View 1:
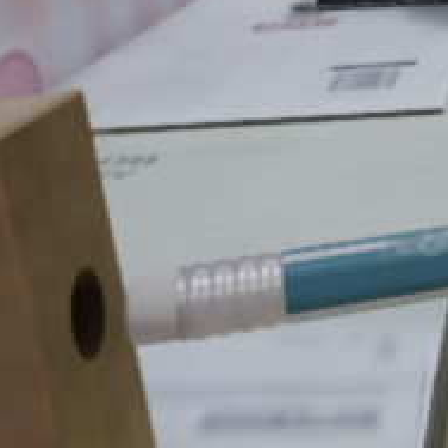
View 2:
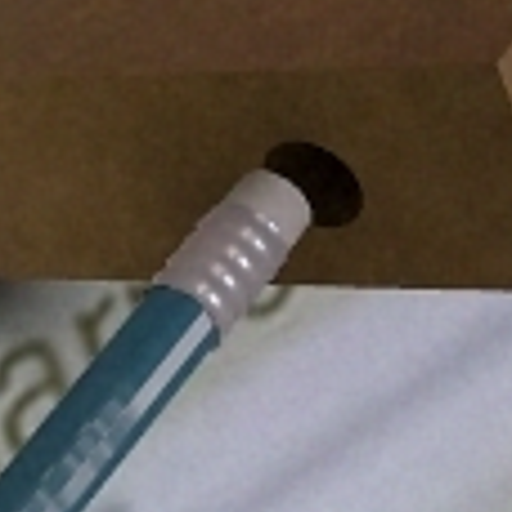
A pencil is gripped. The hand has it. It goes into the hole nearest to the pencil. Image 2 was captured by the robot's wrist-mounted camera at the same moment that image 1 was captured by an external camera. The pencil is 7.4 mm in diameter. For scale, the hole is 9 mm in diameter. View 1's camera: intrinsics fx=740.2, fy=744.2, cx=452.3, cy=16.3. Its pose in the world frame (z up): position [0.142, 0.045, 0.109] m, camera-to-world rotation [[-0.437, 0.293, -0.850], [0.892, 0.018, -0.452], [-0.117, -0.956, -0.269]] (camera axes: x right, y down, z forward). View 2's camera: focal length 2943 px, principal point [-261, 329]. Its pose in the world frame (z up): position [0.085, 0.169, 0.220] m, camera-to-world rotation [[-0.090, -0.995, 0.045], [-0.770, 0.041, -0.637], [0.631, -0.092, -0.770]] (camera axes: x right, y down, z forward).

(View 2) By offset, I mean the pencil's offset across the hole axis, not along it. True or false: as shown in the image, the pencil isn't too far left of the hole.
False

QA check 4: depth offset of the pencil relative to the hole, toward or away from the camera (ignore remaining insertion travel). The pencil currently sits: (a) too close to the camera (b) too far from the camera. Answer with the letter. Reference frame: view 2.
a

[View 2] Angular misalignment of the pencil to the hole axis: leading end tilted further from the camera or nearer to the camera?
nearer

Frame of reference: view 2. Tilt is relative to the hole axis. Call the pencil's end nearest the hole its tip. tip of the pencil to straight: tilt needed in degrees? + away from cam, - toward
+5°

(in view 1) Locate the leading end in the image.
[129, 312]

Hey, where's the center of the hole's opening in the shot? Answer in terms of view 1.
[89, 313]

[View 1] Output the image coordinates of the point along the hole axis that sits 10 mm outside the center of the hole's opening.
[190, 292]

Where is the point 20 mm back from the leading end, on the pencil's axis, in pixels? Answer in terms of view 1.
[332, 279]

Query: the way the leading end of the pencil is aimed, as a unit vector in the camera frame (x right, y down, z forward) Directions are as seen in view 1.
[-0.98, 0.09, -0.20]

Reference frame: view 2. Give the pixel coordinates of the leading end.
[279, 196]

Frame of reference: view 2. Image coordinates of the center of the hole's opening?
[312, 184]

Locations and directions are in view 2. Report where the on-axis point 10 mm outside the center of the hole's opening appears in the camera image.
[255, 258]

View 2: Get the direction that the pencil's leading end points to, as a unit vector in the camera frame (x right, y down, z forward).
[0.59, -0.66, 0.46]

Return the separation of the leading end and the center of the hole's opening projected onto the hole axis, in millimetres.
5

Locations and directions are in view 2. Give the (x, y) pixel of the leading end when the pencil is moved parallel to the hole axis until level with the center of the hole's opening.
[305, 163]

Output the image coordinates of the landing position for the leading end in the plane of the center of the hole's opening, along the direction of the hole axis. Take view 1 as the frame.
[81, 322]
